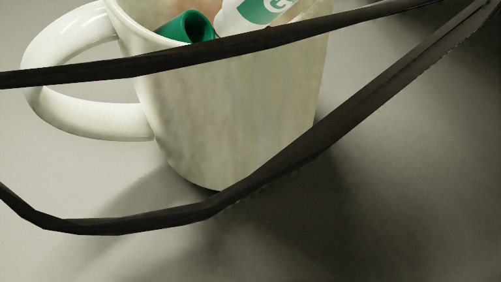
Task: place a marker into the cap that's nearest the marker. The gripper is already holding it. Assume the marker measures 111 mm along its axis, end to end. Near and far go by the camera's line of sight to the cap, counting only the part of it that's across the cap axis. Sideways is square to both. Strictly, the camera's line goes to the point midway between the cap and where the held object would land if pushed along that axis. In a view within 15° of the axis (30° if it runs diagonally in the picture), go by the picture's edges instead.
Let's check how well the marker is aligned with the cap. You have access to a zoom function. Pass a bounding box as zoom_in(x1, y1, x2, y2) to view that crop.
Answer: zoom_in(150, 0, 300, 150)
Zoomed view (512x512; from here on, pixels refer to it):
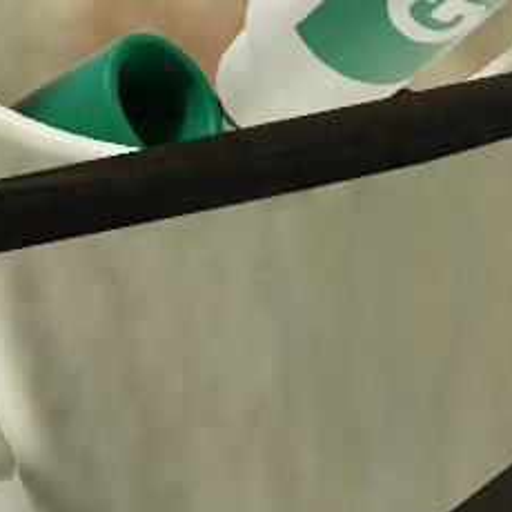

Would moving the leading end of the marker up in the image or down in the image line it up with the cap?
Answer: Up

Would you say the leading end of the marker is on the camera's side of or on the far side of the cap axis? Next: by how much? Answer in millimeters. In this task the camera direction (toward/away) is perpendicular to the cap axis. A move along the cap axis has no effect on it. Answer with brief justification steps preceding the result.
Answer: Leading end at (235, 114), cap at (166, 104)
Gap along the axis ≈ 3.4 mm
Pushed straight in, it lands at (214, 128)
Its miss has a component of 26.9 px away from the camera
Scale that way ≈ 6.3 px/mm
Offset = 26.9 / 6.3 = 4.3 mm
=> Far side, 4.3 mm

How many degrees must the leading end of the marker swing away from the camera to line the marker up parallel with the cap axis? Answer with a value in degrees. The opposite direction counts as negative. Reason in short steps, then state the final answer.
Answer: Leading end at (235, 114)
20 mm back along its center line: (317, 43)
If it were straight, that would be at (363, 32)
The difference has a component of 37.1 px towards the camera
At about 6.25 px/mm, that's 37.1 / 6.25 = 5.9 mm
Its tail end leans asin(5.9 / 20) = 17° that way, so its leading end points away from the camera
=> -17
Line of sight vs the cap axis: 49°
